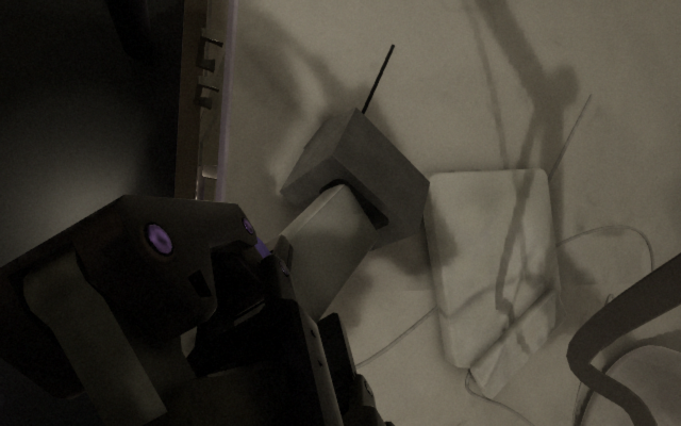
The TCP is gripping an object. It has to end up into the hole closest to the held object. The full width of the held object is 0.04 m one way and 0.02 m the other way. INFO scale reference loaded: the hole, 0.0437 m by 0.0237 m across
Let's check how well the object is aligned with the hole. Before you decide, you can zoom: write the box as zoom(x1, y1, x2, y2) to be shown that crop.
zoom(250, 160, 440, 350)
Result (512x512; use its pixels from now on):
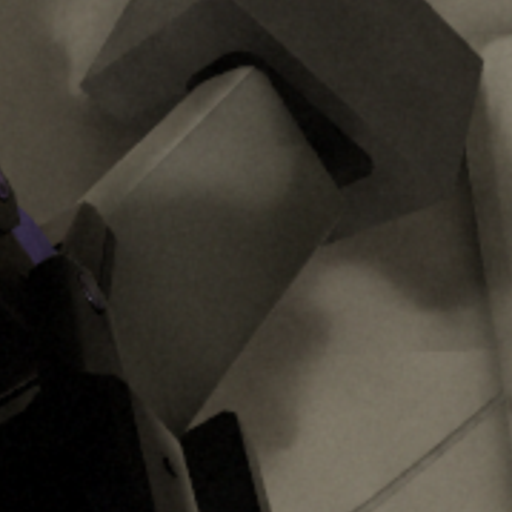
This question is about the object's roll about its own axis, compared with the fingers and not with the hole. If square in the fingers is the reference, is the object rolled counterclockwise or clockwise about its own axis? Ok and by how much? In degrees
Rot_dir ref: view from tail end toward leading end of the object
Counterclockwise, 2°
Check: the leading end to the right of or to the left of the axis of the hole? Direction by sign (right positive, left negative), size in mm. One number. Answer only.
0.9
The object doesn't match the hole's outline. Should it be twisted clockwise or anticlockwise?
anticlockwise
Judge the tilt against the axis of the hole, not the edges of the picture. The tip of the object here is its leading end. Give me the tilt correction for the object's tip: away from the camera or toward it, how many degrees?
Toward the camera, 6°
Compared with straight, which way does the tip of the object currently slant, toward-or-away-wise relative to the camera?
Away from the camera
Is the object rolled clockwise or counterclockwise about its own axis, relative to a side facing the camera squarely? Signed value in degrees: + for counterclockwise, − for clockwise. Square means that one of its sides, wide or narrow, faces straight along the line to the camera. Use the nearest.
-23
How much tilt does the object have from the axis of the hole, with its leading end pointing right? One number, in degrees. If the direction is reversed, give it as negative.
14
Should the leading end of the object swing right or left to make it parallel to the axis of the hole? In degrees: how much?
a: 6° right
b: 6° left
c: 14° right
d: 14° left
d
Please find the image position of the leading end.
(279, 141)
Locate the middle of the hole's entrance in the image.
(280, 127)
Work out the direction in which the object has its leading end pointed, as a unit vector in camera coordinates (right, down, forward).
[0.50, -0.55, 0.67]
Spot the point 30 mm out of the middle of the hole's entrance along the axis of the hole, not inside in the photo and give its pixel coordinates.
(238, 232)
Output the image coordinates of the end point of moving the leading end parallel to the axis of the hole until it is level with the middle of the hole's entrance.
(285, 124)
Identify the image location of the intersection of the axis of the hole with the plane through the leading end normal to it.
(273, 144)
